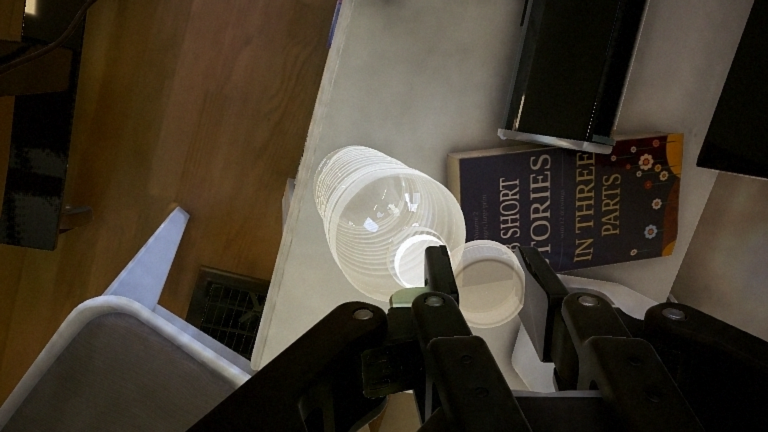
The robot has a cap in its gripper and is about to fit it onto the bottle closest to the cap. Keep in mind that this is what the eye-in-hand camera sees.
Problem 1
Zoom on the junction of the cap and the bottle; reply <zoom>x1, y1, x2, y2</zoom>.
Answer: <zoom>380, 170, 550, 340</zoom>
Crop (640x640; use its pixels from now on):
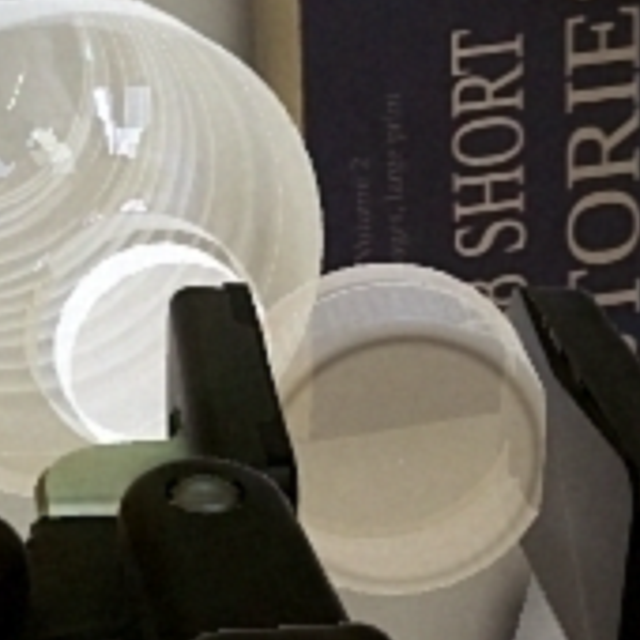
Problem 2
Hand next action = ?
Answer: Swing the cap's tail end 12° to the right and 5° toward the top of the picture, pivoting on its leading end. Move the cap 12.6 mm to the left and 3.1 mm toward the bottom of the picture. Then slide it straight on.
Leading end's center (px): (377, 404)
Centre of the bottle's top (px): (172, 363)
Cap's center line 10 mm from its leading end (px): (398, 455)
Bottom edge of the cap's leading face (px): (368, 540)
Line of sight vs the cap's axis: 28°
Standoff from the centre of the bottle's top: 23.0 mm
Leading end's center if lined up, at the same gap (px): (244, 447)
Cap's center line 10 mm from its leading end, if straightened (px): (423, 445)
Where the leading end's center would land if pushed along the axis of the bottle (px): (290, 326)
